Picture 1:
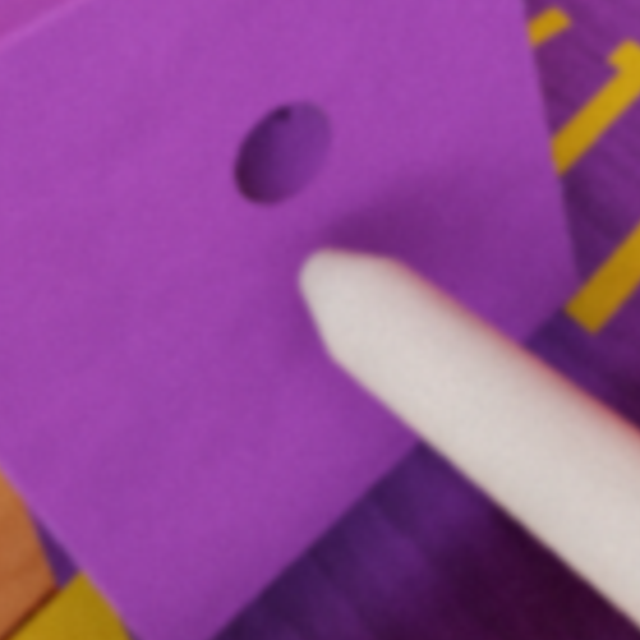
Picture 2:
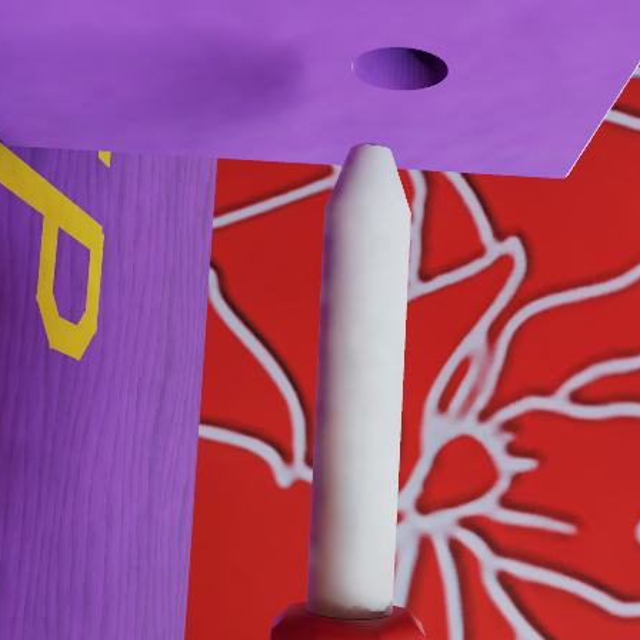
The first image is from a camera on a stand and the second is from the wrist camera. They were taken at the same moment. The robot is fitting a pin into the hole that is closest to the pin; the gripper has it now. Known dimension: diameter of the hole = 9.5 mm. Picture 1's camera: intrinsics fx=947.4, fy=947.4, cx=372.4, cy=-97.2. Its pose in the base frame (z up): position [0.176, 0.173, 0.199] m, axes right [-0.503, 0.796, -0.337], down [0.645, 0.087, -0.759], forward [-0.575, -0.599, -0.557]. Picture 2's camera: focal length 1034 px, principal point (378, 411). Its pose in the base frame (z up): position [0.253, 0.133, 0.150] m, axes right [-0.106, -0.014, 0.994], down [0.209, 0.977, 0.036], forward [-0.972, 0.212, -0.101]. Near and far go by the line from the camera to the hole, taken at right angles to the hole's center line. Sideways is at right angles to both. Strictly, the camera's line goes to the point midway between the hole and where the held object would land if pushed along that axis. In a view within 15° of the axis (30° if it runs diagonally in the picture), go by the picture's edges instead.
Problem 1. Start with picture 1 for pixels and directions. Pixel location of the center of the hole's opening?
(284, 153)
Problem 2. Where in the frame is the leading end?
(316, 269)
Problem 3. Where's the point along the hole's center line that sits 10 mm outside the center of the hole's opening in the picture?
(353, 218)
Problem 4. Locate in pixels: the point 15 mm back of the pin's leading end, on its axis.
(464, 385)
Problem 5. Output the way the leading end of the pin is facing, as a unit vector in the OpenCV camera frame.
[-0.68, -0.23, 0.70]
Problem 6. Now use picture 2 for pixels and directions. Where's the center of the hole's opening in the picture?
(399, 69)
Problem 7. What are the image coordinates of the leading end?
(370, 147)
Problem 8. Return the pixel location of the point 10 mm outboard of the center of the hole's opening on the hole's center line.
(395, 168)
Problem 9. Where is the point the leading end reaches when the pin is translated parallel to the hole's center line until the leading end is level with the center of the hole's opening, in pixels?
(375, 49)
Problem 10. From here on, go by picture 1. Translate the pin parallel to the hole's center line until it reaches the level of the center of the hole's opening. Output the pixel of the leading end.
(254, 202)
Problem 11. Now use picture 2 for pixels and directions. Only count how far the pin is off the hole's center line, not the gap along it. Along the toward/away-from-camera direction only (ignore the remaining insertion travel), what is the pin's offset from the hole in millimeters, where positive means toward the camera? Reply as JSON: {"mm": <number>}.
{"mm": 4.1}
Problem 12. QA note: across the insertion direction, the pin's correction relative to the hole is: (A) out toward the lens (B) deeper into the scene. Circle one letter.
B
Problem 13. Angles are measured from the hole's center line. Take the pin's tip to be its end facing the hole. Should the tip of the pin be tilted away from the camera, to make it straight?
Yes
